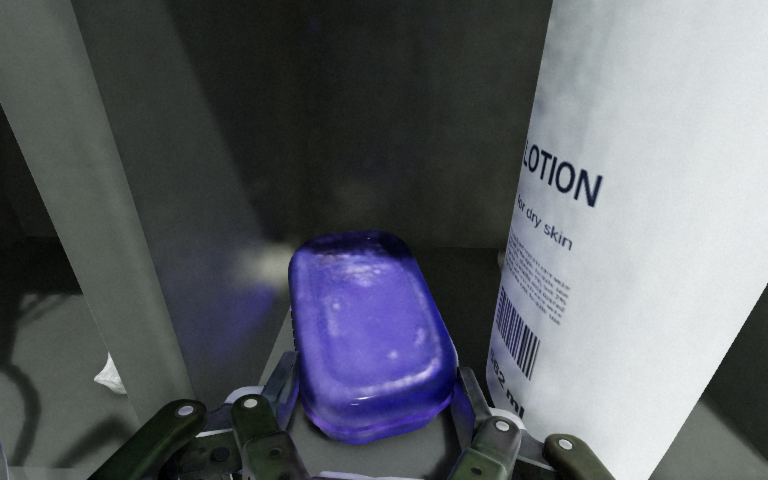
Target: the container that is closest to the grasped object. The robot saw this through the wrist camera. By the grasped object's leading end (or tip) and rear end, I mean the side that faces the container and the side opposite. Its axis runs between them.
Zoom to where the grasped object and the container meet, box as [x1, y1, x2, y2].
[230, 120, 590, 480]
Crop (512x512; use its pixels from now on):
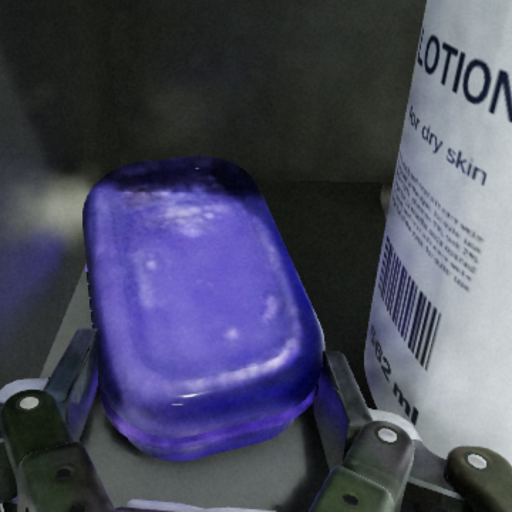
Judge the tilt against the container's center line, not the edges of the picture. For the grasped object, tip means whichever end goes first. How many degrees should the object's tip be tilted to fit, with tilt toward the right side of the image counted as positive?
3°
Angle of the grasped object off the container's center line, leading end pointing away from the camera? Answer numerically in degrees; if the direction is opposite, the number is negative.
15
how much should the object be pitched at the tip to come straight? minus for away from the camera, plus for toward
+15°
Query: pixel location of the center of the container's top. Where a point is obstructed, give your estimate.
(190, 304)
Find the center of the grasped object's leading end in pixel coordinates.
(192, 272)
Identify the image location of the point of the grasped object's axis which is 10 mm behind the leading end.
(193, 255)
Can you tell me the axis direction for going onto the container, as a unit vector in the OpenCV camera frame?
[-0.01, 0.88, 0.47]
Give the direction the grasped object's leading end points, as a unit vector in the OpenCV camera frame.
[-0.07, 0.73, 0.68]
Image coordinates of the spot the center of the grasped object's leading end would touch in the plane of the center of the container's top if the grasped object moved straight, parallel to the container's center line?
(192, 305)
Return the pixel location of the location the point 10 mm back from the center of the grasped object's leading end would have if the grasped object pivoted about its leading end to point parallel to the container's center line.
(192, 250)
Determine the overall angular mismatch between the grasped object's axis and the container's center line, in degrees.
15°
